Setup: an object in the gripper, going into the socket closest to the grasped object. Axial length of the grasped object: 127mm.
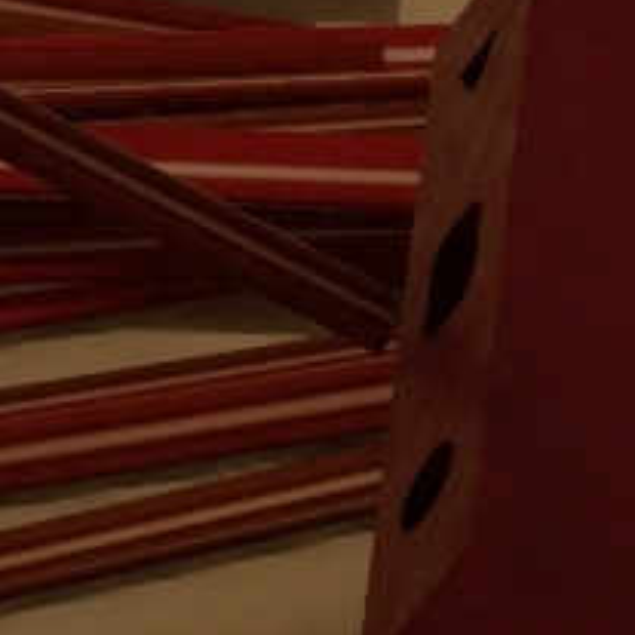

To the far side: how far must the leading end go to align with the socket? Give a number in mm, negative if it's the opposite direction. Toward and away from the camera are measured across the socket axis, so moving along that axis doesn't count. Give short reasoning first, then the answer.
Leading end at (386, 323), socket at (452, 268)
Gap along the axis ≈ 1.9 mm
Pushed straight in, it lands at (412, 336)
Its miss has a component of 4.6 px to the far side
Scale that way ≈ 4.25 px/mm
Offset = 4.6 / 4.25 = 1.1 mm
Final answer: -1.1
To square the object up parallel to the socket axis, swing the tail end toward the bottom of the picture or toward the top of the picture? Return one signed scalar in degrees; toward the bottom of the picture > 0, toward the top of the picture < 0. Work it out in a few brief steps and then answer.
Leading end at (386, 323)
20 mm back along its center line: (116, 183)
If it were straight, that would be at (115, 182)
The difference has a component of 0.2 px toward the bottom of the picture
At about 15.81 px/mm, that's 0.2 / 15.81 = 0.0 mm
Its tail end leans asin(0.0 / 20) = 0° that way
Final answer: 0
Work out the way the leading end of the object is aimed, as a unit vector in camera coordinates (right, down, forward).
[0.86, 0.45, 0.23]
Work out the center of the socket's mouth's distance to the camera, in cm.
51.2 cm
